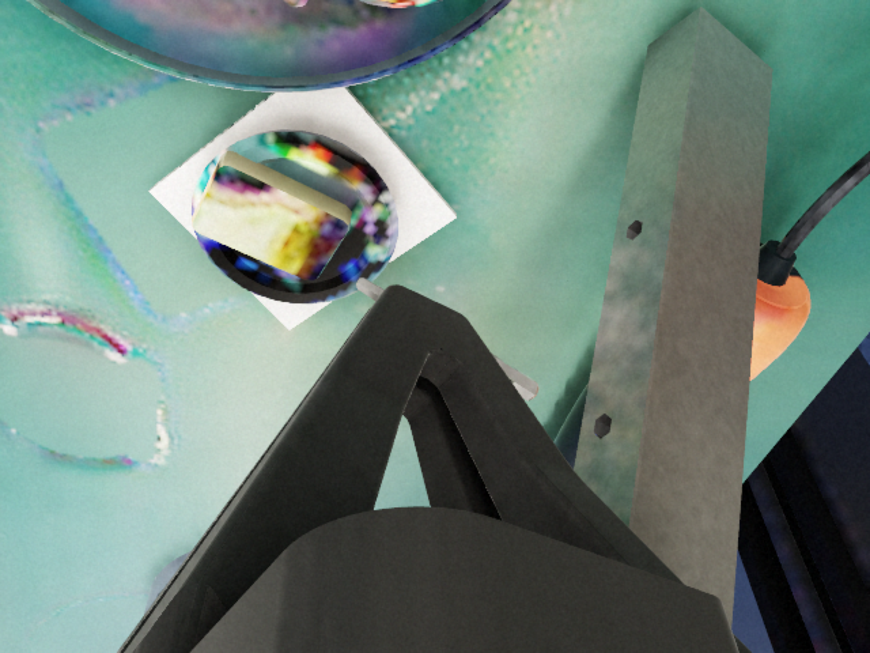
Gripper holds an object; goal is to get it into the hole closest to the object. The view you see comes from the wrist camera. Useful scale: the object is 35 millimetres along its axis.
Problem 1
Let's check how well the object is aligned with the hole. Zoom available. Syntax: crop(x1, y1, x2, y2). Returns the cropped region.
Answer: crop(470, 350, 630, 510)
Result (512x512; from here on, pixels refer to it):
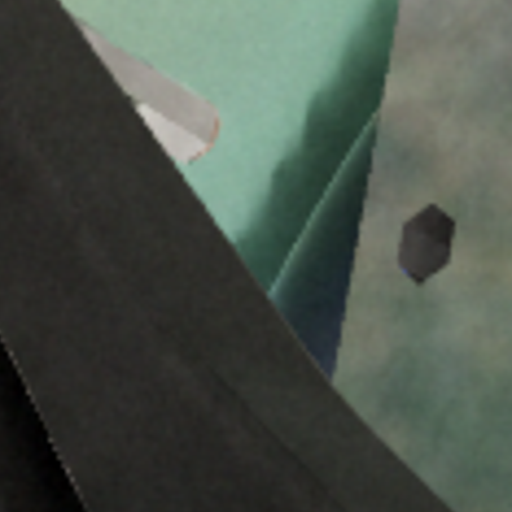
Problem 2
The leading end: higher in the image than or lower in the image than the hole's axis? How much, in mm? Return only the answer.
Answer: 0.3 mm lower
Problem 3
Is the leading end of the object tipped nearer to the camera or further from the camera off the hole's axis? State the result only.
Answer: Nearer
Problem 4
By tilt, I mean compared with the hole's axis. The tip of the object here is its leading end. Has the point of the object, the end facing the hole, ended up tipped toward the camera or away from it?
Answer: Toward the camera
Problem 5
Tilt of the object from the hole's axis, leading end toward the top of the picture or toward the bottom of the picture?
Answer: Down
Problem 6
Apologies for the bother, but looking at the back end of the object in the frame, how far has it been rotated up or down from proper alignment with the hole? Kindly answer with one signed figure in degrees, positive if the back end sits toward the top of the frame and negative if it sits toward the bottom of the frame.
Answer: +4.4°
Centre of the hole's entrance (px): x=425, y=243
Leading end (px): x=207, y=137
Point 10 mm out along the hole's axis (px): x=291, y=174
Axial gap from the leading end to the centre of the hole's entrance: 17.3 mm
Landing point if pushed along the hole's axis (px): x=448, y=260
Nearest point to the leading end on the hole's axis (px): x=187, y=122
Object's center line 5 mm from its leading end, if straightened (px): x=132, y=99
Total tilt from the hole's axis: 8.2°
